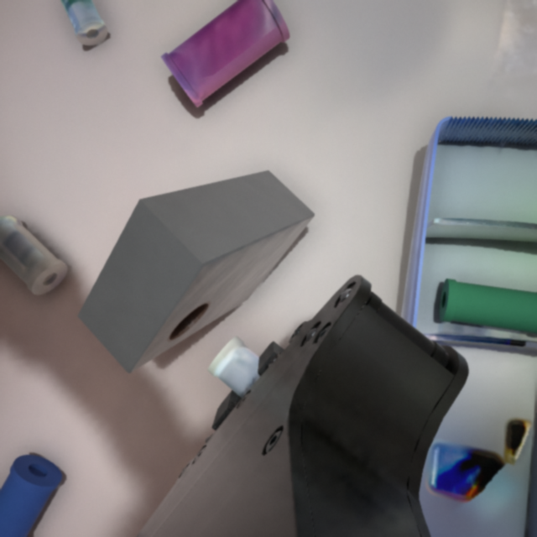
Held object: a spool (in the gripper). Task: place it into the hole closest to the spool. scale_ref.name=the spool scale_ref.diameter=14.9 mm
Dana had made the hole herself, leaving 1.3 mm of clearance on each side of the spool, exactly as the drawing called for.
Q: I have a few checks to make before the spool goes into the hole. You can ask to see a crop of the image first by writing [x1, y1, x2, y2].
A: [140, 290, 270, 420]
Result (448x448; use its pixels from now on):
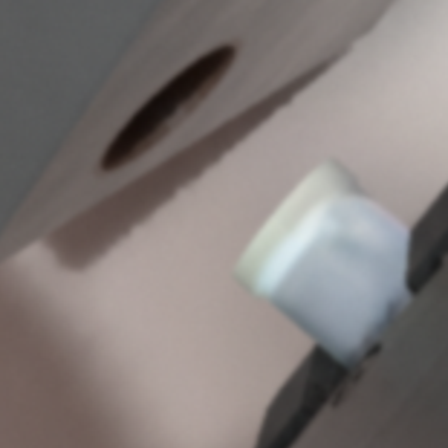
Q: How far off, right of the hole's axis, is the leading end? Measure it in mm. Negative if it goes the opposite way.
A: 0.7
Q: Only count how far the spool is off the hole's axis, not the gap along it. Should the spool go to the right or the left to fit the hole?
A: It should go to the left.
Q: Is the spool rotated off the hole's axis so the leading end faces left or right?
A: left
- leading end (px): (283, 217)
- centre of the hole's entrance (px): (169, 107)
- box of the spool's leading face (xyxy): [231, 157, 334, 279]
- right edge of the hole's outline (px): (235, 46)
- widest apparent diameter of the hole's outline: 180 px
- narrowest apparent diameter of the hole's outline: 37 px
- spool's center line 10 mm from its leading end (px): (362, 285)
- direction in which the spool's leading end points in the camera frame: [-0.77, -0.61, 0.16]
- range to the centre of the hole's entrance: 17.3 cm
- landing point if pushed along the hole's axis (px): (172, 100)
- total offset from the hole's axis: 1.7 mm
